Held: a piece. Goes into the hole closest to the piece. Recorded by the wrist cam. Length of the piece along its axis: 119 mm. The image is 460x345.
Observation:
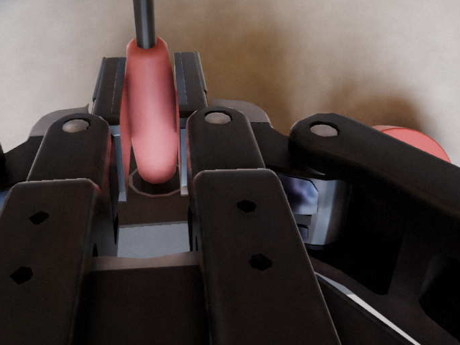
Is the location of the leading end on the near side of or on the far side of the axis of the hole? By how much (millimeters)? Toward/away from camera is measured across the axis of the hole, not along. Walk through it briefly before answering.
Leading end at [157, 171], hole at [159, 178]
Gap along the axis ≈ 2.8 mm
Pushed straight in, it lands at [157, 179]
Its miss has a component of 1.1 px to the near side
Scale that way ≈ 1.77 px/mm
Offset = 1.1 / 1.77 = 0.6 mm
=> near side, 0.6 mm

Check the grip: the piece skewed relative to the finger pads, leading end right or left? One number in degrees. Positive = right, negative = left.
1

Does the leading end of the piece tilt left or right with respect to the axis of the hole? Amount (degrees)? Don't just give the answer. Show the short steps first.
Leading end at [157, 171]
50 mm back along its center line: [147, 45]
If it were straight, that would be at [148, 16]
The difference has a component of 2.3 px left
At about 3.91 px/mm, that's 2.3 / 3.91 = 0.6 mm
Its rear end leans asin(0.6 / 50) = 1° that way, so its leading end points right
=> right, 1 deg

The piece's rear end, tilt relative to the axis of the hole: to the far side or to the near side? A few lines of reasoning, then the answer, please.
If it were straight, the piece would be seen about 57° from end-on
It's seen about 37° from end-on
Its rear end leans 57 - 37 = 20° to the near side, so its leading end points to the far side
=> near side

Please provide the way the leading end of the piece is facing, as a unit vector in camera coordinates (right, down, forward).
[0.01, 0.72, 0.70]

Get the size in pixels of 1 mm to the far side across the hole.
1.8

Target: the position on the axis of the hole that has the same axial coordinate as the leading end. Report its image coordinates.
[158, 170]
